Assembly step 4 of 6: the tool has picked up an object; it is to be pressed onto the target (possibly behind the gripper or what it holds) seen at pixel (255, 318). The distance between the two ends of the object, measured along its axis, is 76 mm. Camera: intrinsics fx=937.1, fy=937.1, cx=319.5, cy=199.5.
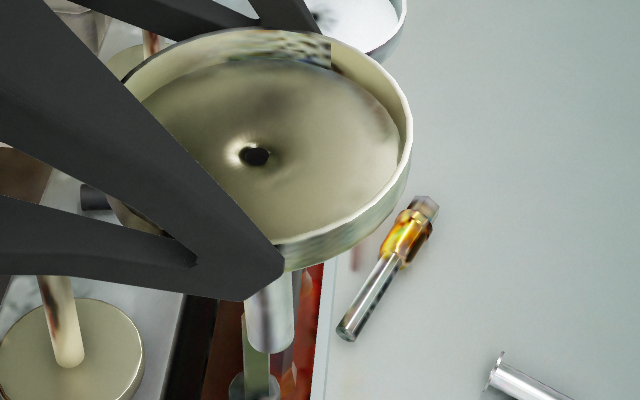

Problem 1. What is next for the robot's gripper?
Tilt the object's top 5° right, pivoting on its leading end. Move the object 4.4 mm left and 10.2 mm away from the camera. Then slide it straight on.

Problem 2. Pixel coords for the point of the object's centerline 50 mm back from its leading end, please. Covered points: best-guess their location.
[261, 208]

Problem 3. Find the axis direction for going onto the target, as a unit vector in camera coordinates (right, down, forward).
[-0.08, 0.67, 0.74]

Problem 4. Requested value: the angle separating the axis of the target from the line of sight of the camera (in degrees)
35°

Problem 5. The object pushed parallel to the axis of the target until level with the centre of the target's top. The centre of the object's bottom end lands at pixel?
[269, 351]

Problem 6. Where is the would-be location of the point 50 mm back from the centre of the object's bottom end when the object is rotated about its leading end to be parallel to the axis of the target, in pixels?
[280, 209]
